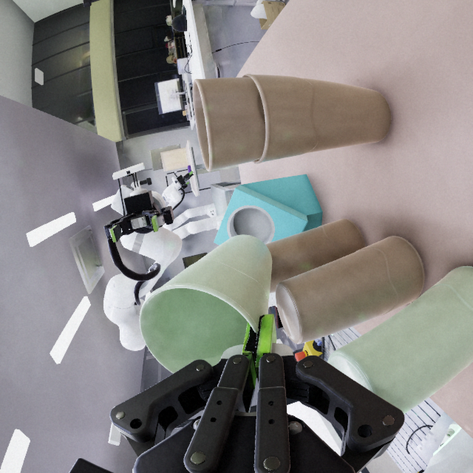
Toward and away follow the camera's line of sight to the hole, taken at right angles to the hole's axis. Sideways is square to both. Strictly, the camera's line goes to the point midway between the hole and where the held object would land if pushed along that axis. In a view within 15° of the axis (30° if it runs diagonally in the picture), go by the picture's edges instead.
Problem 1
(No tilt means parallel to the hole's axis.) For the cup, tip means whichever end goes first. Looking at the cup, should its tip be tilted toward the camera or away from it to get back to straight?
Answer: toward

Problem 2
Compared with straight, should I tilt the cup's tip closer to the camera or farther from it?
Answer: Closer to the camera.

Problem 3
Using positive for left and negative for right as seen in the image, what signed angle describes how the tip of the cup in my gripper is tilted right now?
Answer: -2°

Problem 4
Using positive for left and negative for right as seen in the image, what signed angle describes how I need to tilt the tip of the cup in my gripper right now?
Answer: 2°

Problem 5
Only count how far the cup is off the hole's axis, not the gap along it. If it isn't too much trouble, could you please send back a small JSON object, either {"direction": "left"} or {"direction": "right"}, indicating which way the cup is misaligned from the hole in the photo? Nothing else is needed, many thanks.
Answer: {"direction": "right"}
